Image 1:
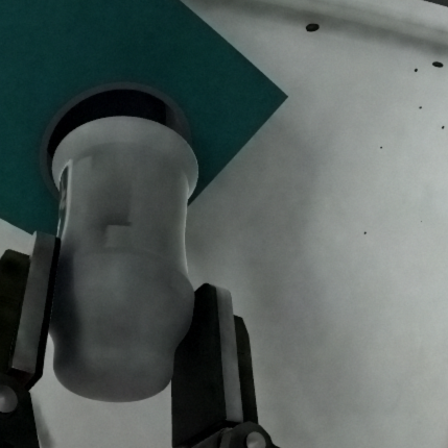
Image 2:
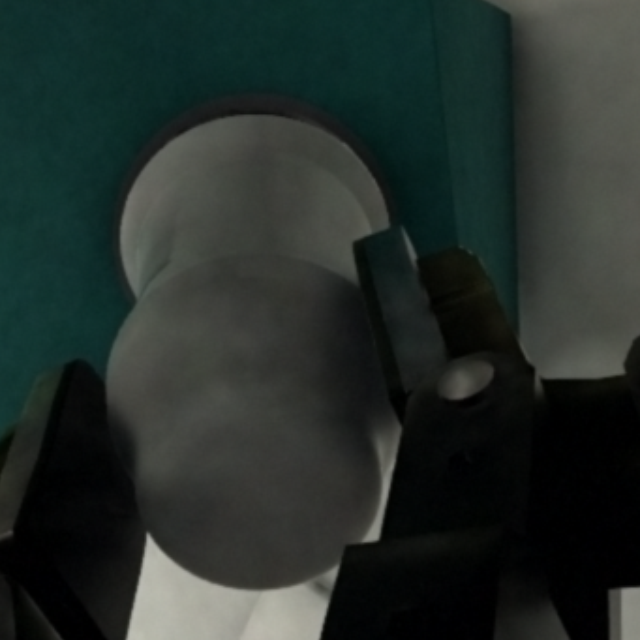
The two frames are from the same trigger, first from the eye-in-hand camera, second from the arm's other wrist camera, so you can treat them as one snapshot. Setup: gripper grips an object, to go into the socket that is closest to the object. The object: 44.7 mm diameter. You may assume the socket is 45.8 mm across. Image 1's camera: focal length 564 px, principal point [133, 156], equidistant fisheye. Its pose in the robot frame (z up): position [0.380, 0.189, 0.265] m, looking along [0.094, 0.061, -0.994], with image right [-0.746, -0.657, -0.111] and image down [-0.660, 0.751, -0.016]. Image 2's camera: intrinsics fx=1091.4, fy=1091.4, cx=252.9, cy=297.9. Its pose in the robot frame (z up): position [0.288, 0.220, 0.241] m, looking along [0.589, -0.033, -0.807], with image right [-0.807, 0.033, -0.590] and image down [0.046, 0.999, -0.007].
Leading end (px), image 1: [125, 170]
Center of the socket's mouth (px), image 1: [117, 154]
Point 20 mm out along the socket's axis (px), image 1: [131, 187]
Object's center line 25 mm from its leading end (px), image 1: [121, 234]
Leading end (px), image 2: [255, 240]
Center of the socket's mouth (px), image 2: [255, 238]
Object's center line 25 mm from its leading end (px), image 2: [256, 312]
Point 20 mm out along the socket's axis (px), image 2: [253, 247]
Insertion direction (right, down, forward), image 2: [0.02, -0.13, 0.99]
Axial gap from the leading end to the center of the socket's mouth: 10.2 mm
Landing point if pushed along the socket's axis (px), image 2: [255, 236]
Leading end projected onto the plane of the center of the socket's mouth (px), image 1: [118, 154]
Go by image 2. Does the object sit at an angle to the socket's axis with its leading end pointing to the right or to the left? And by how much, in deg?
1° left
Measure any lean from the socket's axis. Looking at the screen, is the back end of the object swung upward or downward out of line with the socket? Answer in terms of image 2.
downward
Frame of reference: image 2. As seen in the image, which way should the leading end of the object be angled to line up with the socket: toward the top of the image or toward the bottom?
bottom
